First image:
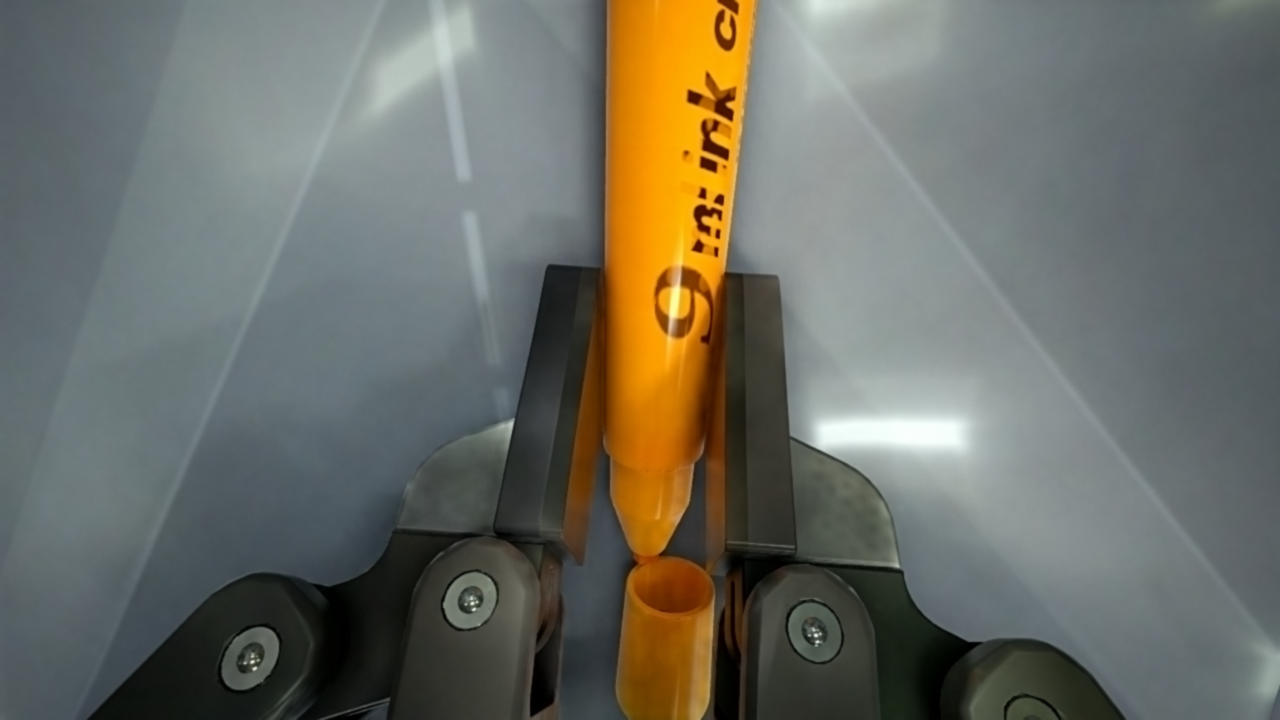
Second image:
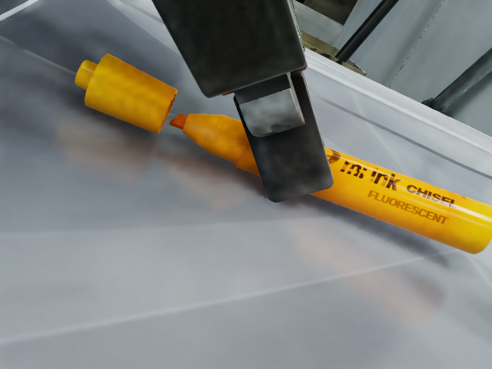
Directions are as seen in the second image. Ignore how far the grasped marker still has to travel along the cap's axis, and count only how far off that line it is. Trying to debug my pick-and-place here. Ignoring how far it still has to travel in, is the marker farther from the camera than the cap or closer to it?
Farther
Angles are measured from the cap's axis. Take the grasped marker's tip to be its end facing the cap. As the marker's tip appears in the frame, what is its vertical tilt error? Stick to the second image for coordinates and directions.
Tip tilted down
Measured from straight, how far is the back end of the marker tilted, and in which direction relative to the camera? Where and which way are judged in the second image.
2.0°, toward the camera
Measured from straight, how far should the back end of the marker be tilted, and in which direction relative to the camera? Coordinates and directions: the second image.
2.0°, away from the camera
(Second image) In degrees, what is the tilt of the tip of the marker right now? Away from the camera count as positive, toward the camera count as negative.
+2.0°
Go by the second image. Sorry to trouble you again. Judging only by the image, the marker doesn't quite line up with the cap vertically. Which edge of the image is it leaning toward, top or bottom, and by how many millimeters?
Bottom, 1.7 mm
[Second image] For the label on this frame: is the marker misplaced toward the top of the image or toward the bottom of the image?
Bottom
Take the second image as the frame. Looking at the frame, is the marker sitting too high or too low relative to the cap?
Too low
